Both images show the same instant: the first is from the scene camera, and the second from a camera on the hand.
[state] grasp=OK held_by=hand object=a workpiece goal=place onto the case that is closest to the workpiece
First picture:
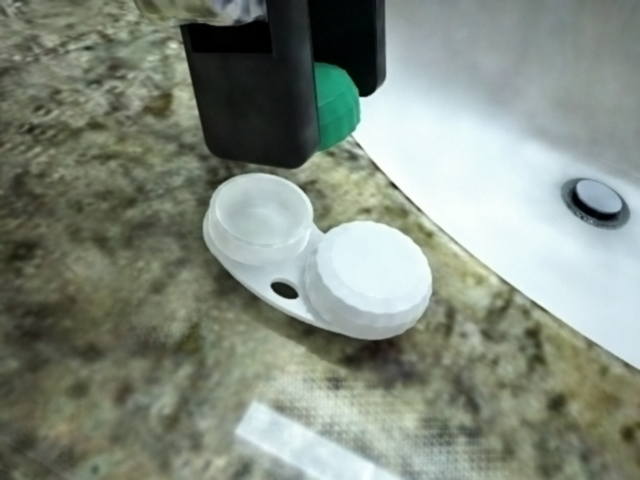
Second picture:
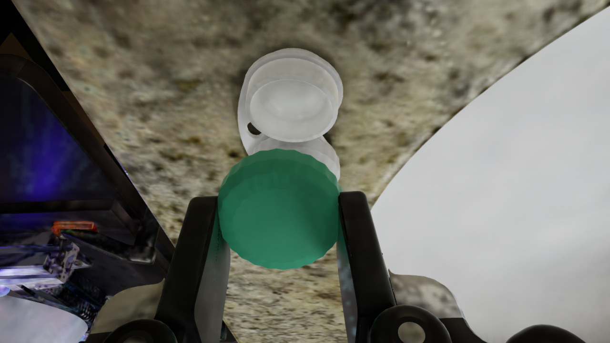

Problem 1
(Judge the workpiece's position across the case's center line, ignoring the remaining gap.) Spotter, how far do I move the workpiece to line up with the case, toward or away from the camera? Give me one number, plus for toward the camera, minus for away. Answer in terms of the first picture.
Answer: -2 mm

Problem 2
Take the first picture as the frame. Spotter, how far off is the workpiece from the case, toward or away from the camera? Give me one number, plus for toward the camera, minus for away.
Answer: +2 mm

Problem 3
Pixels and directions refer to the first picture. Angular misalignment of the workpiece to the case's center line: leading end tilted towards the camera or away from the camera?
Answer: Towards

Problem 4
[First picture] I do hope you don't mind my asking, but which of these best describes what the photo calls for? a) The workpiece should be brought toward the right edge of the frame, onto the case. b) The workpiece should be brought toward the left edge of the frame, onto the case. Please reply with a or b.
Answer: b

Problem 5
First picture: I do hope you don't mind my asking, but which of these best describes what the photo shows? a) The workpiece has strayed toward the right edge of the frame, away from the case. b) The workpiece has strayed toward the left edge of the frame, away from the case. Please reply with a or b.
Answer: a

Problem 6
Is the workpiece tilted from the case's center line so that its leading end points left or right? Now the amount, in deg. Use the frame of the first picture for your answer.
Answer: 19 degrees right

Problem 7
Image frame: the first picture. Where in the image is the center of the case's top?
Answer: [262, 208]

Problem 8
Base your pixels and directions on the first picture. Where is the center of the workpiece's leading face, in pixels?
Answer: [289, 126]

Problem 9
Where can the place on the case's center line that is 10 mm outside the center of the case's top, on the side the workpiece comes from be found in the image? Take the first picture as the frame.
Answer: [266, 180]

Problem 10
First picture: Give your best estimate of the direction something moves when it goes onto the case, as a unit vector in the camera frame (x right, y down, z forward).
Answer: [-0.17, 0.65, 0.74]

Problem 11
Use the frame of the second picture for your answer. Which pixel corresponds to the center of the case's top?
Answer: [291, 111]

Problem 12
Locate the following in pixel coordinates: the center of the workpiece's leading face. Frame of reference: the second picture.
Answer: [281, 203]

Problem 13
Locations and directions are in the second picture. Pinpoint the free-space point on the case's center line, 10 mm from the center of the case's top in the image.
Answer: [288, 137]

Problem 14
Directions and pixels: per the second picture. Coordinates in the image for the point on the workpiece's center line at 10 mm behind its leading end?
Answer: [278, 227]

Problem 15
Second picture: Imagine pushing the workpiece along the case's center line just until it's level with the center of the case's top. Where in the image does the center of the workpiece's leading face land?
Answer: [289, 121]

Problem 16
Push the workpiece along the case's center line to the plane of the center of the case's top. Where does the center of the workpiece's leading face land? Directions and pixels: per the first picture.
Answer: [274, 216]

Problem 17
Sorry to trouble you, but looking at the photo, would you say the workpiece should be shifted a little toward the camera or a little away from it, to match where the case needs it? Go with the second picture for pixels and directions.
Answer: toward

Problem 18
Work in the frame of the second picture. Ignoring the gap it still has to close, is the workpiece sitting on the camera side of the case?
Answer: No
